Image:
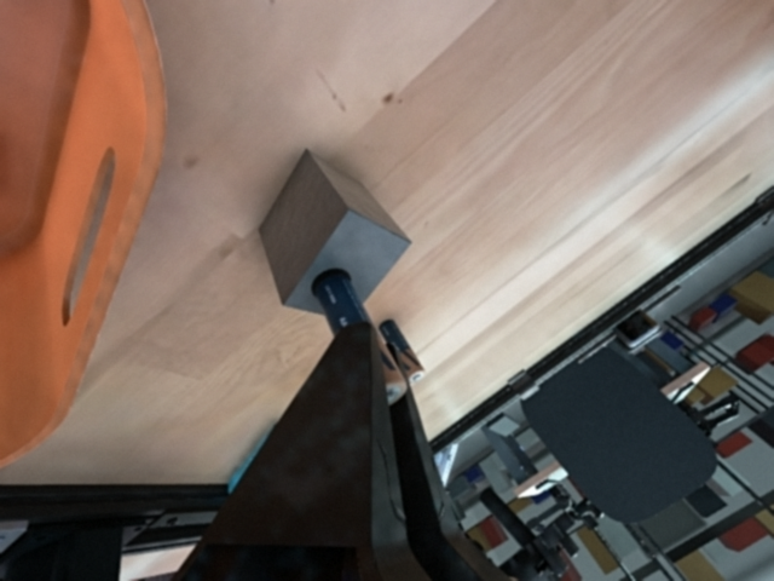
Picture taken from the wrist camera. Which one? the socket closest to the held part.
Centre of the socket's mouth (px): (331, 284)
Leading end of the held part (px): (333, 288)
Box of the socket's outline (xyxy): [310, 268, 351, 300]
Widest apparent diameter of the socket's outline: 42 px
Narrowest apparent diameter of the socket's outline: 30 px
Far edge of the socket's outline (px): (337, 297)
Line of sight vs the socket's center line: 44.2°
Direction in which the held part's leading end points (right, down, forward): [-0.41, -0.64, 0.64]
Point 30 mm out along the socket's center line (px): (360, 343)
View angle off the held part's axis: 45.1°
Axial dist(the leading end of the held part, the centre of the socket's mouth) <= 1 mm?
Yes
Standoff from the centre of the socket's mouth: 1 mm
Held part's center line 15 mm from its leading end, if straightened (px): (346, 315)
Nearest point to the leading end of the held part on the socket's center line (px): (332, 285)
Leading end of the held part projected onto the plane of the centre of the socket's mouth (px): (332, 287)
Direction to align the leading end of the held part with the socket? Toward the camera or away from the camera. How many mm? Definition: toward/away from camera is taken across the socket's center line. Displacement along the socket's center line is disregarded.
Toward, 2 mm
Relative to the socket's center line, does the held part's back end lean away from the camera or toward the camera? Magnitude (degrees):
Away, 0.2°
